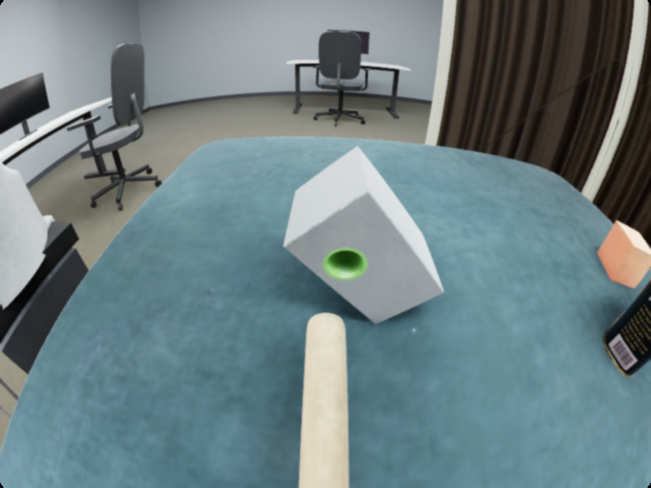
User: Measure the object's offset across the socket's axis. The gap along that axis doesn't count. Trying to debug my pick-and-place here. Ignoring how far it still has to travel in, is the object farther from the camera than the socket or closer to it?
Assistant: Farther
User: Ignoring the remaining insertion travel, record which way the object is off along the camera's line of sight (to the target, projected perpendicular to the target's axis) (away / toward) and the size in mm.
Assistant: Away, 1.2 mm
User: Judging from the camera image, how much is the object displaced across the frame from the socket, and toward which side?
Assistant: 8.7 mm toward the left
